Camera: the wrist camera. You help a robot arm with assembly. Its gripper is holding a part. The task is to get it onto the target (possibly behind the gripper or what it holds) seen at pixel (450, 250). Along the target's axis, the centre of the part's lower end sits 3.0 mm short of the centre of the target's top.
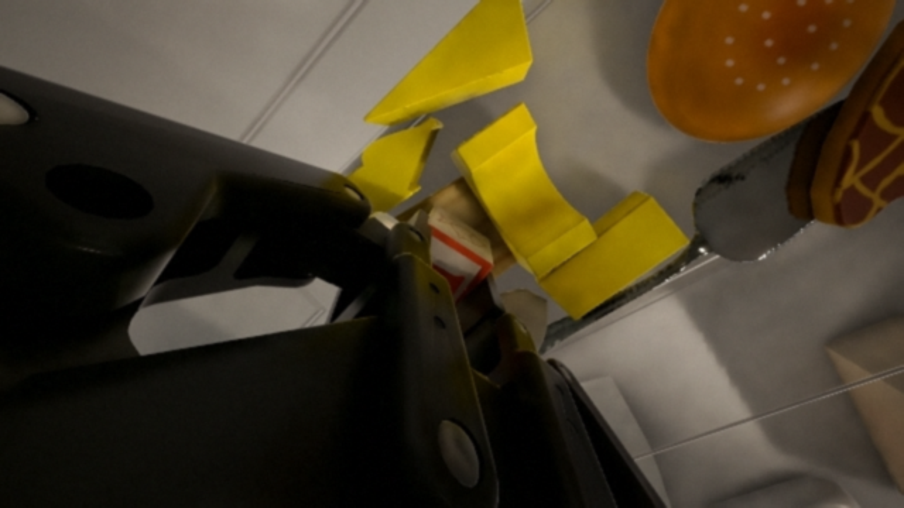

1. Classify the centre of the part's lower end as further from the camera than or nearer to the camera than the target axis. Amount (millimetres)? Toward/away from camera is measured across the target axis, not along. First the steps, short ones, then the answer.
Leading end at (445, 246), target at (450, 250)
Gap along the axis ≈ 3.0 mm
Pushed straight on, it lands at (446, 244)
Its miss has a component of 3.6 px nearer to the camera
Scale that way ≈ 1.89 px/mm
Offset = 3.6 / 1.89 = 1.9 mm
Answer: nearer, 1.9 mm
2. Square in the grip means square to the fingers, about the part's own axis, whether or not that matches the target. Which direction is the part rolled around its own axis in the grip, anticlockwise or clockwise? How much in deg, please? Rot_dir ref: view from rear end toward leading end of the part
anticlockwise, 10°
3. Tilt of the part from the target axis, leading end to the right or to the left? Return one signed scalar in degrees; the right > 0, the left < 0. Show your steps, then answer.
Leading end at (445, 246)
30 mm back along its center line: (440, 273)
If it were straight, that would be at (435, 272)
The difference has a component of 5.0 px to the right
At about 2.58 px/mm, that's 5.0 / 2.58 = 1.9 mm
Its rear end leans asin(1.9 / 30) = 4° that way, so its leading end points to the left
Answer: -4
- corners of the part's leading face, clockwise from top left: (435, 203), (489, 239), (454, 285), (402, 253)
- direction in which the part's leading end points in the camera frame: [0.05, -0.36, 0.93]
